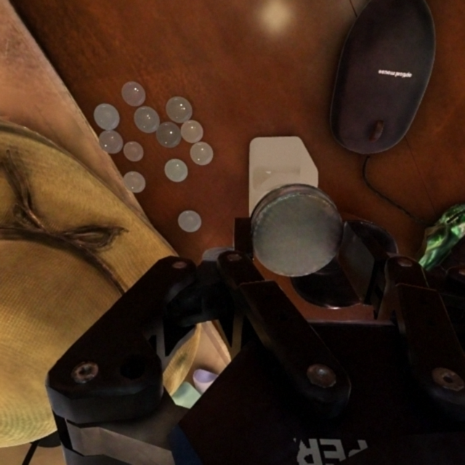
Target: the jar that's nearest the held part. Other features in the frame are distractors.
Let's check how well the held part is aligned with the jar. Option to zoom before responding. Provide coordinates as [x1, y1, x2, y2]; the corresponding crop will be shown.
[160, 110, 370, 320]
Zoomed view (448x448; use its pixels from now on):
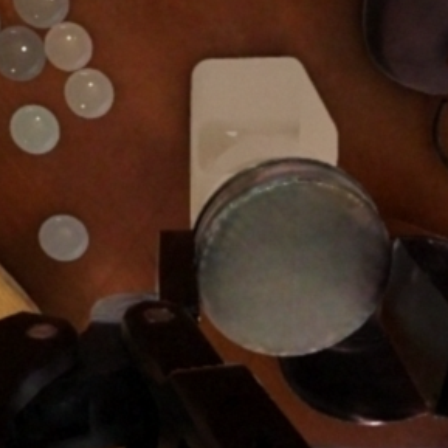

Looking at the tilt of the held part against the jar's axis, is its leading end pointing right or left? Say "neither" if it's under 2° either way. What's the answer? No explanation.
left

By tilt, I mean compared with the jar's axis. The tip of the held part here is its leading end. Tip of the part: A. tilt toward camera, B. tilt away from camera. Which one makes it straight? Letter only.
A

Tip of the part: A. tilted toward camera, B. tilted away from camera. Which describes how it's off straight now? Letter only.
B

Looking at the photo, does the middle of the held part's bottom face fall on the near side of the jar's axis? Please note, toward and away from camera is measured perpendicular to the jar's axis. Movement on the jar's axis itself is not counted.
yes
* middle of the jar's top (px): [269, 223]
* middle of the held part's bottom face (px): [284, 250]
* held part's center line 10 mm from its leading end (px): [292, 269]
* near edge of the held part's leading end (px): [263, 160]
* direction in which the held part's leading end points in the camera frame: [-0.01, -0.43, 0.90]
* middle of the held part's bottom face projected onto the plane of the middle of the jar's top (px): [271, 193]
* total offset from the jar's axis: 8.7 mm
